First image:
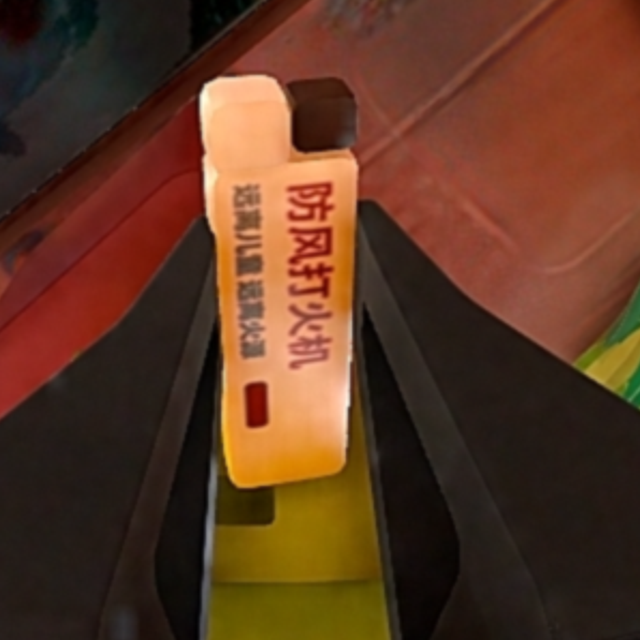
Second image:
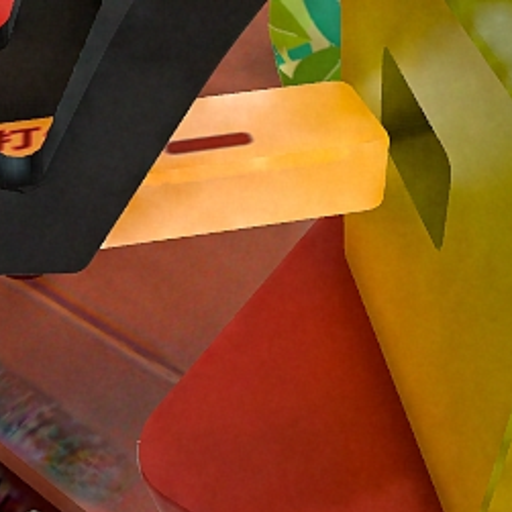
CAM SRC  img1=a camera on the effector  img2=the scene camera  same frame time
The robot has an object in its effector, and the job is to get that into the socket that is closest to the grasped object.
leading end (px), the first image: [284, 465]
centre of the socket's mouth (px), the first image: [207, 499]
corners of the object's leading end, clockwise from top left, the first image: [225, 453], [330, 437], [344, 475], [234, 493]
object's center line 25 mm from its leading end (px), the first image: [282, 363]
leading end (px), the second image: [368, 140]
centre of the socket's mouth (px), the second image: [411, 147]
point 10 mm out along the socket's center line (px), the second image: [322, 169]
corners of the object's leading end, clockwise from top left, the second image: [349, 75], [396, 135], [388, 210], [345, 145]
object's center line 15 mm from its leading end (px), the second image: [254, 156]
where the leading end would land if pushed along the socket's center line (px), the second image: [376, 138]
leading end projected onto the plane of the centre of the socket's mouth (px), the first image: [284, 469]
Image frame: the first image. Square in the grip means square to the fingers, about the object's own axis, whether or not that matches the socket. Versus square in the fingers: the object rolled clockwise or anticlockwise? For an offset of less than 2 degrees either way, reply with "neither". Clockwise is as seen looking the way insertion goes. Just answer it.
anticlockwise
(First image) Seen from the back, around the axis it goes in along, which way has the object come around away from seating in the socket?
Counterclockwise
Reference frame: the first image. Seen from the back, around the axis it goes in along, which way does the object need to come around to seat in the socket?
Clockwise
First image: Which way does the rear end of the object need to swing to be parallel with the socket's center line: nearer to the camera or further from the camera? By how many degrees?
7 degrees further
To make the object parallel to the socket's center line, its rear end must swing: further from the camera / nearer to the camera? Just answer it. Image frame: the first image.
further
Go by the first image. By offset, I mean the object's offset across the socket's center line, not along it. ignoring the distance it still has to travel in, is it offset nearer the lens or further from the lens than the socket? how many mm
further from the lens, 7.2 mm
